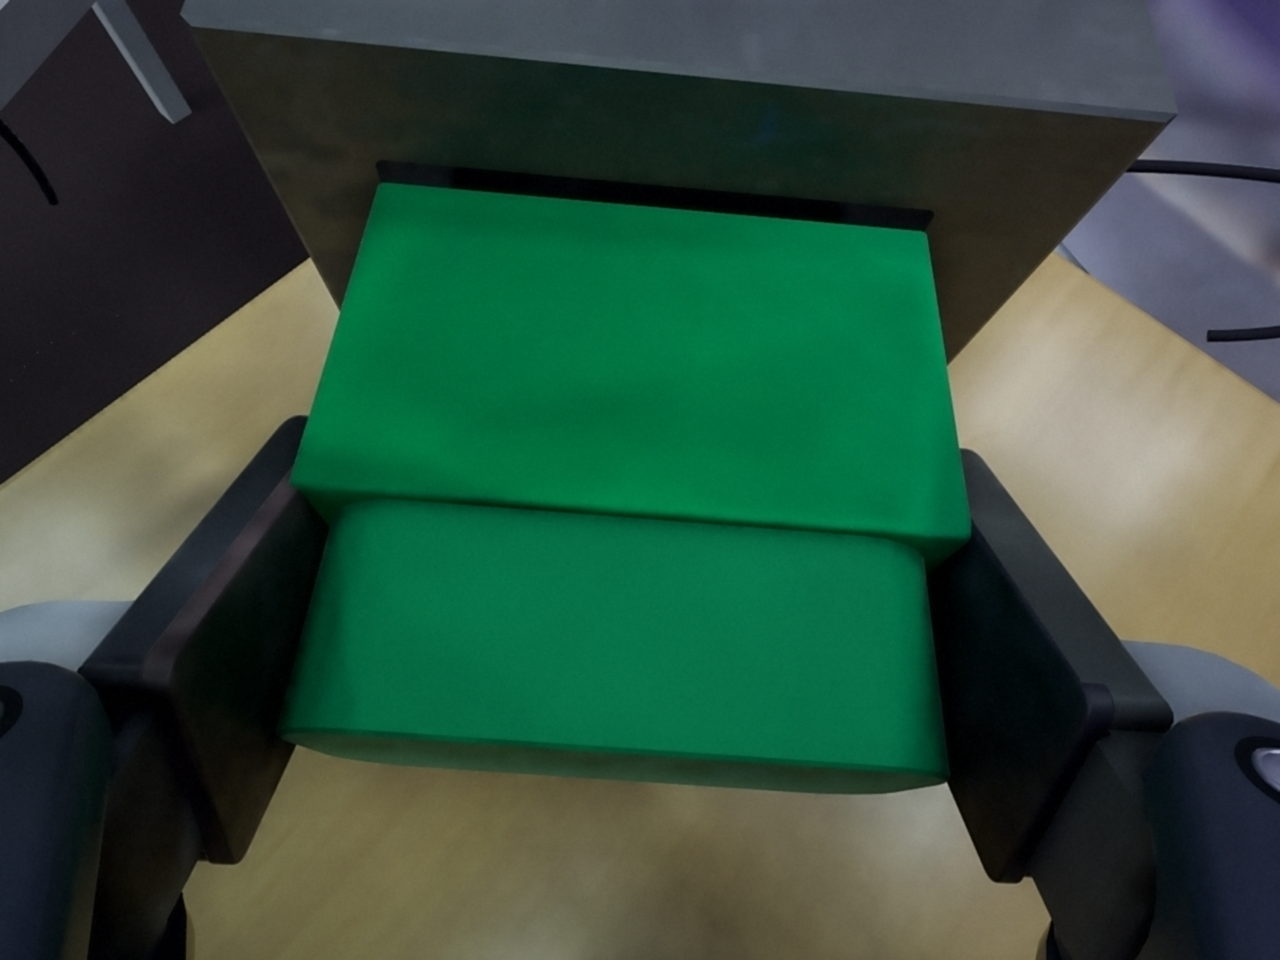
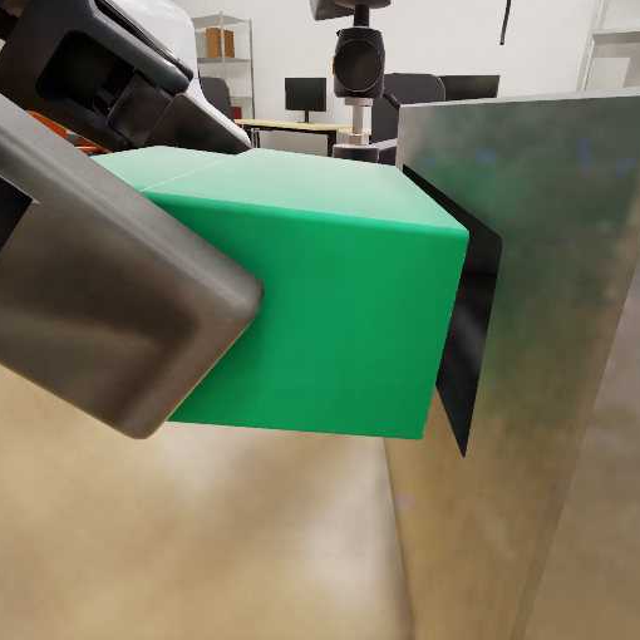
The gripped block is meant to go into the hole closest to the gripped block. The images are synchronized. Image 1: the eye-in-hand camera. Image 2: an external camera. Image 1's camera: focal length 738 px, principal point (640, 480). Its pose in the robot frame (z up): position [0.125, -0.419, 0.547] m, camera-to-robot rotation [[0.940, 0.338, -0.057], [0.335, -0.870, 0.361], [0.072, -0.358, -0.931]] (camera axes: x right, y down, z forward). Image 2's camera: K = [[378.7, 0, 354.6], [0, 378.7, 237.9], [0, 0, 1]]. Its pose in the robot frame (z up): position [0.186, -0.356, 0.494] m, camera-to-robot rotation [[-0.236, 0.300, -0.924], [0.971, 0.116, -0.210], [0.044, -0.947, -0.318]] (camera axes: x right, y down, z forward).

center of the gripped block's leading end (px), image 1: (646, 297)
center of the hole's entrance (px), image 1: (648, 274)
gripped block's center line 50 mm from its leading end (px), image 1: (619, 682)
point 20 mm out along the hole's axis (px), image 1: (641, 407)
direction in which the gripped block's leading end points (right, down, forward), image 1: [0.06, -0.89, 0.45]
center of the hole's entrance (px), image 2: (423, 264)
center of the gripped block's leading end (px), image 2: (403, 259)
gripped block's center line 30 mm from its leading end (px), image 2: (256, 243)
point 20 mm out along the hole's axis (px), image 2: (326, 262)
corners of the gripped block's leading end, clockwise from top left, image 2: (394, 165), (471, 232), (421, 444), (377, 270)
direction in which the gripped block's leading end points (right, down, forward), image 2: [0.99, 0.11, 0.08]
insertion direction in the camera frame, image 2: [1.00, 0.02, 0.07]
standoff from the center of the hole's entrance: 4 mm
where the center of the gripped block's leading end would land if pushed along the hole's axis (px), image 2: (423, 260)
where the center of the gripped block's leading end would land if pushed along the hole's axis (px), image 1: (647, 270)
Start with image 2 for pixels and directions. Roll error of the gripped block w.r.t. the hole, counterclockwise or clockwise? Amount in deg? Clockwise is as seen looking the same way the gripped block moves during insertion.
counterclockwise, 1°
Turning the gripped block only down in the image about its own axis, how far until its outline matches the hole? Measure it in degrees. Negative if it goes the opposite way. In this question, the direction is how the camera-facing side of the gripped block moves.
1
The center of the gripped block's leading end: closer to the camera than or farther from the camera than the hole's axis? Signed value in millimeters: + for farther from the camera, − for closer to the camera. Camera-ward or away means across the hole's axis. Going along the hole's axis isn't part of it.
0
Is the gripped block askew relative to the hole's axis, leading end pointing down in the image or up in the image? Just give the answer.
down
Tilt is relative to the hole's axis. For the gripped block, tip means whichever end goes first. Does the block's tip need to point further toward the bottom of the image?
No
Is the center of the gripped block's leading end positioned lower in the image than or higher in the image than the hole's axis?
higher
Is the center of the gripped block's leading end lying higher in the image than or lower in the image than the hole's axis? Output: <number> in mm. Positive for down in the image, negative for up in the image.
-1
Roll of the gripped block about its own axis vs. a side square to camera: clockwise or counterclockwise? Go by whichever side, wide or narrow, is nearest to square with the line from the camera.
clockwise
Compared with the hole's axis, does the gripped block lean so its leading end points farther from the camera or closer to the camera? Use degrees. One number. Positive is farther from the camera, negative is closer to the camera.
1
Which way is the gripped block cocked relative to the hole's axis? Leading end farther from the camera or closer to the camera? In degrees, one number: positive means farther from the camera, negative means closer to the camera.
1
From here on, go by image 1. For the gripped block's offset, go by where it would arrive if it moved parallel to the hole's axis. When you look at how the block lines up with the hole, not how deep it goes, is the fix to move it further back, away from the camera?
Yes
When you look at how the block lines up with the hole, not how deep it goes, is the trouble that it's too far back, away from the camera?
No
